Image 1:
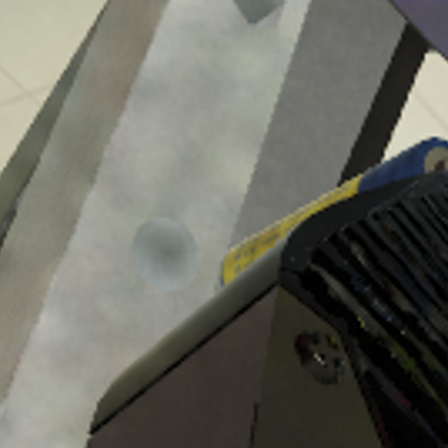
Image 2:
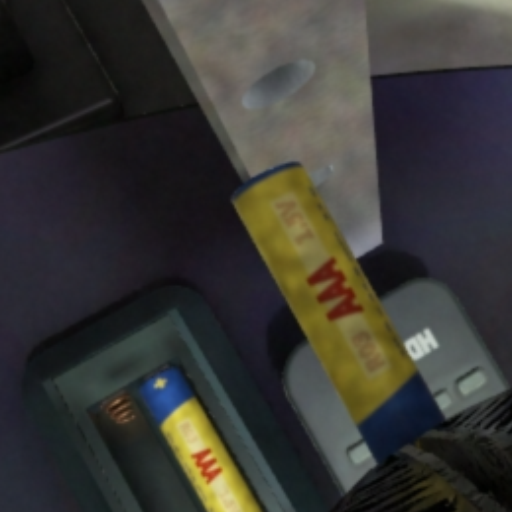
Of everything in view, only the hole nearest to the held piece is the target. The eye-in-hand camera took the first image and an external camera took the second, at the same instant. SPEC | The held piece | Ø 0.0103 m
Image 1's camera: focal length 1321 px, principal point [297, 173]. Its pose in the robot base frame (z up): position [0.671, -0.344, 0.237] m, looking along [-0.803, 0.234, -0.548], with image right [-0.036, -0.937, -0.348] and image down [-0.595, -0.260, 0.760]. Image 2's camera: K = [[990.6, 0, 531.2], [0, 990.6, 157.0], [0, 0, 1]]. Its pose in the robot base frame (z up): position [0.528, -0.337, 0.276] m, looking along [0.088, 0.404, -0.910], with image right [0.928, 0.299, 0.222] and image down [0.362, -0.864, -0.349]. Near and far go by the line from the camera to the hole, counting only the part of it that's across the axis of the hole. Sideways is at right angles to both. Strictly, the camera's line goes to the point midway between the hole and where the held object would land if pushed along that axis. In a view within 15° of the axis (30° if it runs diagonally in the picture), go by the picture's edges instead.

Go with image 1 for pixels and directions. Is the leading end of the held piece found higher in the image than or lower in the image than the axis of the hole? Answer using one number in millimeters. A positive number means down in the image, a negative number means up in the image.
9.0
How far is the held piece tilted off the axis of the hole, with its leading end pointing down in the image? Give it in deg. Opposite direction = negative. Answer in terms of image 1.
1
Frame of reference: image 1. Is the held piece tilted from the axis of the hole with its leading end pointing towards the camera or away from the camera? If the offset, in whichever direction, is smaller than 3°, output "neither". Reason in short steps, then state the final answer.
If it were straight, the held piece would be seen about 35° from end-on
It's seen about 40° from end-on
Its back end leans 40 - 35 = 5° away from the camera, so its leading end points towards the camera
Answer: Towards
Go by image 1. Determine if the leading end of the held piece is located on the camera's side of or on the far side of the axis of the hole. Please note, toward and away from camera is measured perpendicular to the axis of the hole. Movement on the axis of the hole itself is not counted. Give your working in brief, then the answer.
Image 1: leading end at [247, 280], hole at [166, 253]
Image 2: leading end at [265, 179], hole at [279, 84]
Let g be the gap along the axis, d the offset away from image 1's camera, and s the offset downward in image 1
s ≈ 9.0 mm
In image 1 it looks 8.3 mm out along the axis: 0.53 g + 0.84 d - 0.04 s = 8.3
In image 2 it looks 9.8 mm out along the axis: 0.93 g + 0.26 d - 0.25 s = 9.8
Solving: g = 12.2 mm, d = 2.6 mm
Answer: Far side
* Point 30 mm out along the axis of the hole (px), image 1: [271, 194]
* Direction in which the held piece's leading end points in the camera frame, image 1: [-0.59, 0.36, 0.72]
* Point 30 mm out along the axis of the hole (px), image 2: [389, 260]
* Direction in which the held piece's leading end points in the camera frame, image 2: [-0.51, -0.85, 0.11]
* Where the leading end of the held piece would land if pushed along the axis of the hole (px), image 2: [219, 105]
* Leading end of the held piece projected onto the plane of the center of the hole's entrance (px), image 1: [205, 300]
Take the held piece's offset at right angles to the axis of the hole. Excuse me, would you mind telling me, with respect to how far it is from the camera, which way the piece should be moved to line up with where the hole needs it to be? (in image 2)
Farther from the camera
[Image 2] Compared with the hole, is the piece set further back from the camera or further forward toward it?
Further forward
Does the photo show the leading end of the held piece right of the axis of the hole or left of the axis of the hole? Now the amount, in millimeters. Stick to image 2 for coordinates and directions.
8.3 mm left
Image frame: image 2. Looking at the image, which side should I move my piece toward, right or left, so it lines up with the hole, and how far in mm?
Right, 8.3 mm
